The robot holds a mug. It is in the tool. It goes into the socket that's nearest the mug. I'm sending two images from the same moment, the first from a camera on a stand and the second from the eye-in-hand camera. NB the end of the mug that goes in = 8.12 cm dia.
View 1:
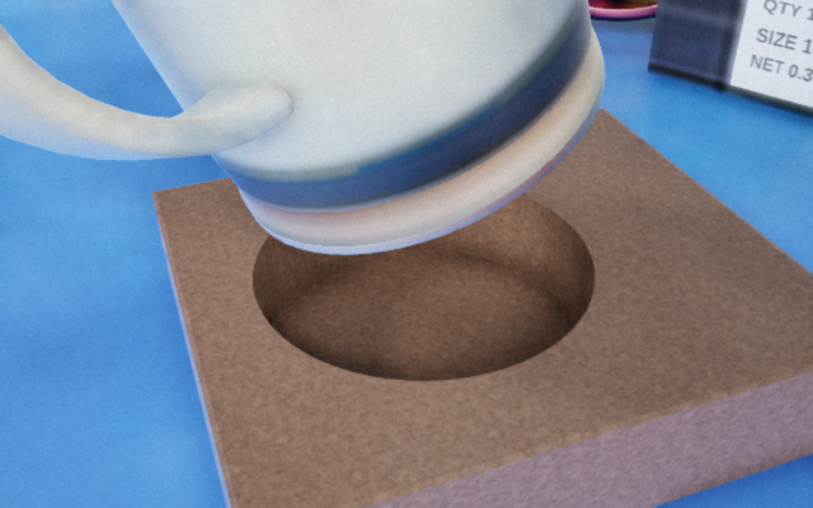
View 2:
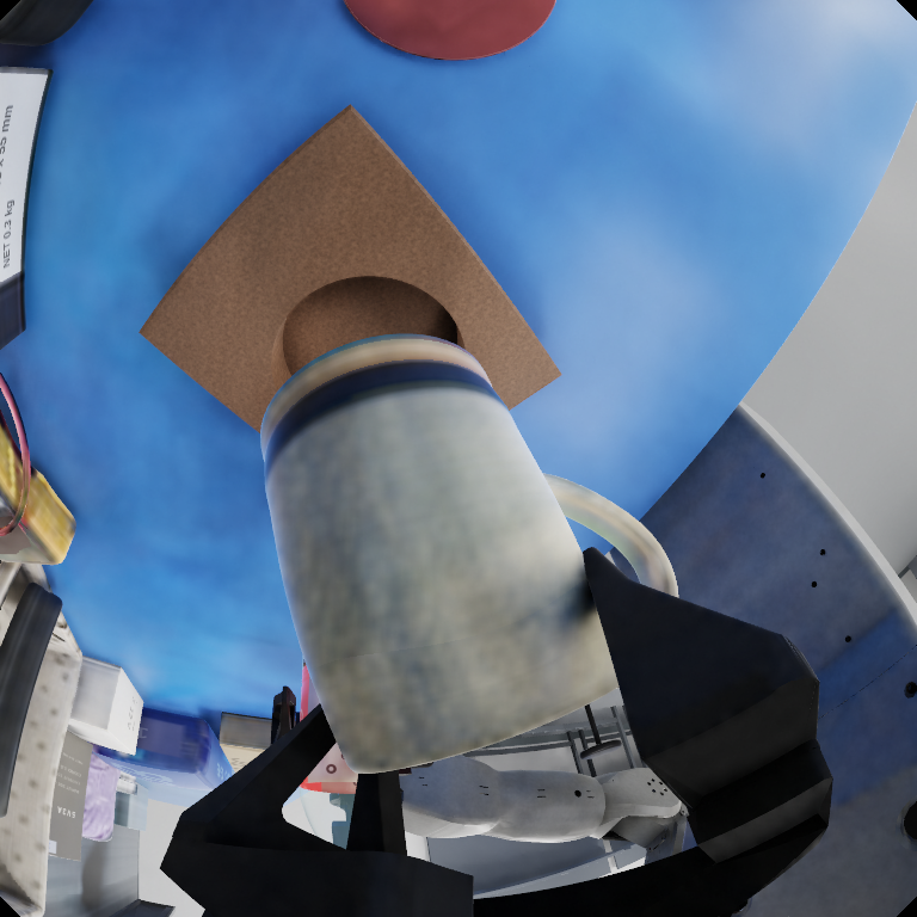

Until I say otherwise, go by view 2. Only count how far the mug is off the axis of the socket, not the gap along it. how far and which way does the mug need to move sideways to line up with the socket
4.1 mm left
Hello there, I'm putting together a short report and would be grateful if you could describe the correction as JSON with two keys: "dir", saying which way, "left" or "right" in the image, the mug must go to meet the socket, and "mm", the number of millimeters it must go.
{"dir": "left", "mm": 4.1}
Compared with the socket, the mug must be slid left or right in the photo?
Left
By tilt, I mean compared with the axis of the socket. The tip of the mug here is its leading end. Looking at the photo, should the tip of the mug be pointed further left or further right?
It should be pointed further right.
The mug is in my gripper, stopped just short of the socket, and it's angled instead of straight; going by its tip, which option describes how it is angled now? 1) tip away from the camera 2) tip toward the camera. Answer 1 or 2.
2
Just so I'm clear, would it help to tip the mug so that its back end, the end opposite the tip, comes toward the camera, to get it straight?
Yes
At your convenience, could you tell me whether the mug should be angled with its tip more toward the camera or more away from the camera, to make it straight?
Away
